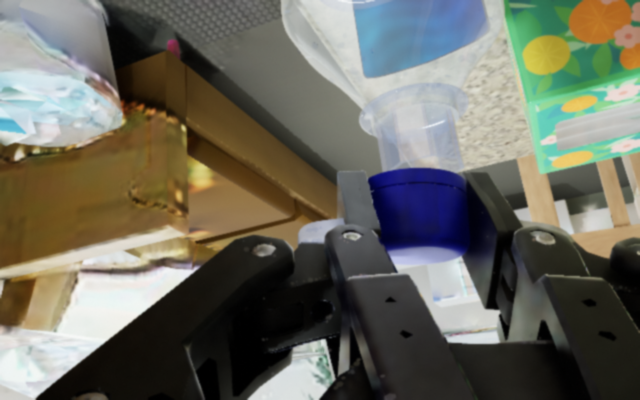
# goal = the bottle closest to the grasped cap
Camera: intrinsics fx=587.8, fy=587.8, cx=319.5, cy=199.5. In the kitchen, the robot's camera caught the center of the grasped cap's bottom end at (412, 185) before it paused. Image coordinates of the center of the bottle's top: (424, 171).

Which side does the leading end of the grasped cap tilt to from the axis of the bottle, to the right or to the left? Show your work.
Leading end at (412, 185)
20 mm back along its center line: (415, 254)
If it were straight, that would be at (424, 253)
The difference has a component of 9.0 px to the left
At about 3.72 px/mm, that's 9.0 / 3.72 = 2.4 mm
Its rear end leans asin(2.4 / 20) = 7° that way, so its leading end points to the right
=> Right

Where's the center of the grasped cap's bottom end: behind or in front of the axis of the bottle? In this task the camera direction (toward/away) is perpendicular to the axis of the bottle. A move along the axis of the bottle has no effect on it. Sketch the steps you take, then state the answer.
Leading end at (412, 185), bottle at (424, 171)
Gap along the axis ≈ 4.6 mm
Pushed straight on, it lands at (410, 170)
Its miss has a component of 3.2 px toward the viewer
Scale that way ≈ 1.27 px/mm
Offset = 3.2 / 1.27 = 2.5 mm
=> In front

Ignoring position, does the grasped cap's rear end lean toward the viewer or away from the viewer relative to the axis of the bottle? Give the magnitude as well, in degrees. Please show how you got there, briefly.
If it were straight, the grasped cap would be seen about 70° from end-on
It's seen about 71° from end-on
Its rear end leans 71 - 70 = 1° away from the viewer, so its leading end points toward the viewer
=> Away, 1°
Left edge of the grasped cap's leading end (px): (361, 188)
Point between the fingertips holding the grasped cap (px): (408, 206)
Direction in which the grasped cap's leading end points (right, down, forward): [0.01, -0.95, 0.30]
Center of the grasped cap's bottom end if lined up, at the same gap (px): (426, 186)
